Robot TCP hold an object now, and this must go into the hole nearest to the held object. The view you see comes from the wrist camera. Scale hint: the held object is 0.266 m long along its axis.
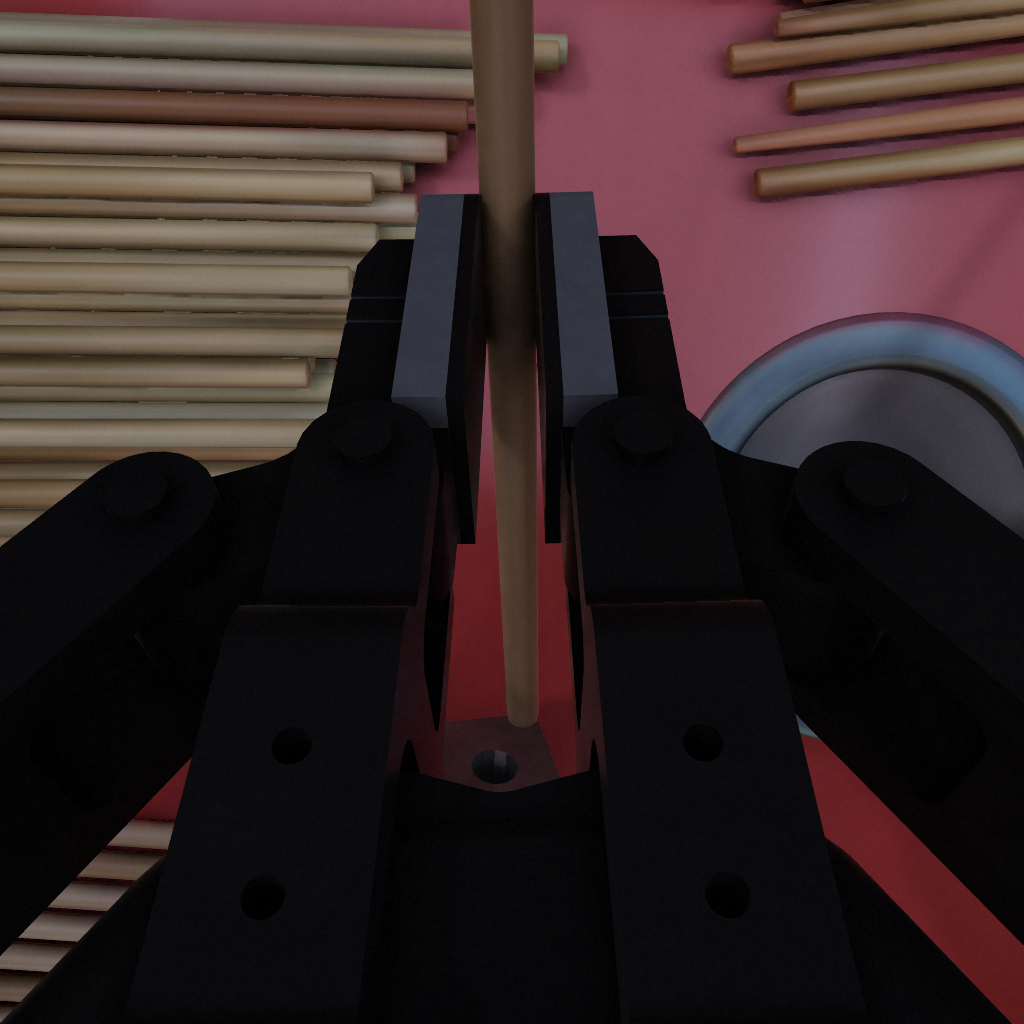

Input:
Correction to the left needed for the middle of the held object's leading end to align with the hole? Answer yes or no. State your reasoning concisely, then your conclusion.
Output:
Leading end at [522, 715], hole at [494, 766]
Gap along the axis ≈ 8.7 mm
Pushed straight in, it lands at [519, 744]
Its miss has a component of 21.7 px to the right
Scale that way ≈ 4.58 px/mm
Offset = 21.7 / 4.58 = 4.7 mm
=> yes
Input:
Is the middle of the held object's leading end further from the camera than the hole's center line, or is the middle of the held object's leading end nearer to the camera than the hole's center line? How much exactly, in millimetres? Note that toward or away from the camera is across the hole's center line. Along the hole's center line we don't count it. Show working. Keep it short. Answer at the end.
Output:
Leading end at [522, 715], hole at [494, 766]
Gap along the axis ≈ 8.7 mm
Pushed straight in, it lands at [519, 744]
Its miss has a component of 24.9 px further from the camera
Scale that way ≈ 3.29 px/mm
Offset = 24.9 / 3.29 = 7.6 mm
=> 7.6 mm further
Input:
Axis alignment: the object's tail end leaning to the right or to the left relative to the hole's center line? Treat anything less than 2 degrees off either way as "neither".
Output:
left
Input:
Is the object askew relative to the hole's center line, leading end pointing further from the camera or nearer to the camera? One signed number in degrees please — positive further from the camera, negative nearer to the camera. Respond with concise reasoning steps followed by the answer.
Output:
If it were straight, the object would be seen about 48° from end-on
It's seen about 28° from end-on
Its tail end leans 48 - 28 = 20° nearer to the camera, so its leading end points further from the camera
=> 20
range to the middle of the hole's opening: 20.8 cm
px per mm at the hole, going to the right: 4.6
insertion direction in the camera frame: [-0.09, 0.87, 0.49]
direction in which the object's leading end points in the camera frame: [0.02, 0.65, 0.76]
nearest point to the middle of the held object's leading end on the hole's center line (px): [497, 736]
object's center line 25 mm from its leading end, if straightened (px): [534, 622]
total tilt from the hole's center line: 21 degrees
